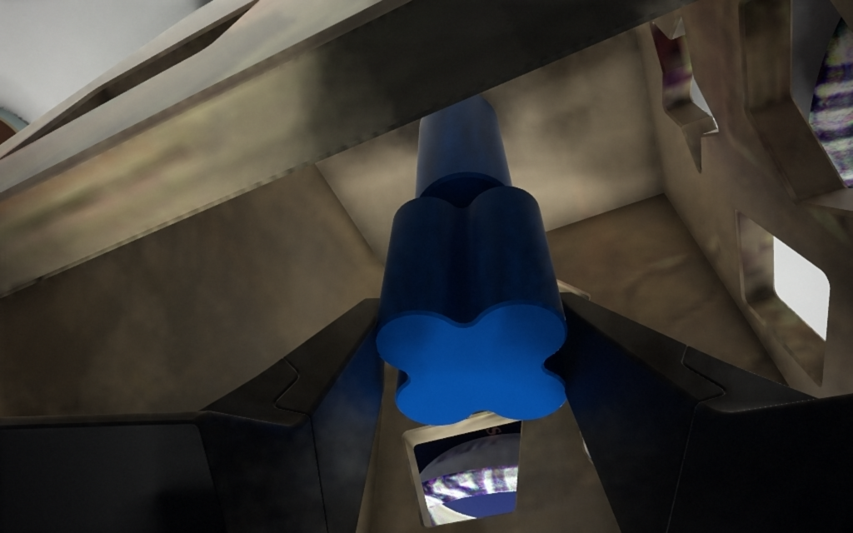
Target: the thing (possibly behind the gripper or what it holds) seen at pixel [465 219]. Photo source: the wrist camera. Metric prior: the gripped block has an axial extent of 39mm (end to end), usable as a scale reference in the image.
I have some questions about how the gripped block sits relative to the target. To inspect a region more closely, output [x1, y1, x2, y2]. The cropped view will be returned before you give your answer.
[310, 110, 660, 460]
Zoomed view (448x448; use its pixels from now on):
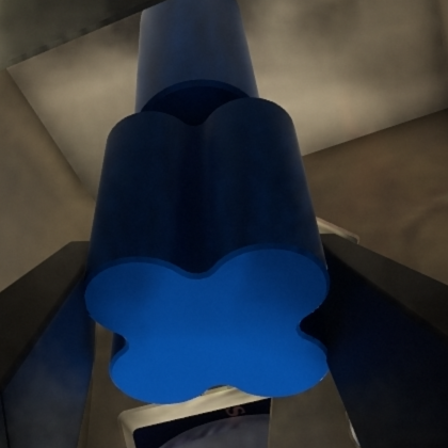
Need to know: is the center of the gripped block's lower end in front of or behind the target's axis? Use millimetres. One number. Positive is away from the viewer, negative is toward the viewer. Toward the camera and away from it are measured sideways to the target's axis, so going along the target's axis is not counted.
0.5
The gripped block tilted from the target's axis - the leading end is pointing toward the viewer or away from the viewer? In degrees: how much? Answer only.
Away, 1°
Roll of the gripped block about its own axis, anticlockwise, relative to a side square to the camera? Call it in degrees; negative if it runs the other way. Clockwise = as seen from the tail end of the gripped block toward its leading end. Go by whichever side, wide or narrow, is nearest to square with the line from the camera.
6
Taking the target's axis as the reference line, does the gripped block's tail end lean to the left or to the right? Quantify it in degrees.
Left, 2°
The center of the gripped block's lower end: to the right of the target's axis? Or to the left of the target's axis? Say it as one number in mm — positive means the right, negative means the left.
0.5
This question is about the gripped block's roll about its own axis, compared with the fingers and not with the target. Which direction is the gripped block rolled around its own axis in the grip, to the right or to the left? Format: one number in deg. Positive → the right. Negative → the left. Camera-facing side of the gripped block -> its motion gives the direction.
-9
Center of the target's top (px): [199, 140]
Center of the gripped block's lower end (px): [205, 180]
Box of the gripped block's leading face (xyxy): [96, 89, 300, 253]
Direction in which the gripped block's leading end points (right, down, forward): [0.04, -0.64, 0.77]
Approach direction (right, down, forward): [0.02, -0.65, 0.76]
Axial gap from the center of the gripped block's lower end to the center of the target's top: 13.2 mm
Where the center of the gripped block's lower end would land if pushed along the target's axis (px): [202, 142]
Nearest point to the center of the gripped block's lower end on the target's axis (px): [202, 178]
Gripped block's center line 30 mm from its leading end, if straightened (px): [214, 292]
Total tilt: 2°
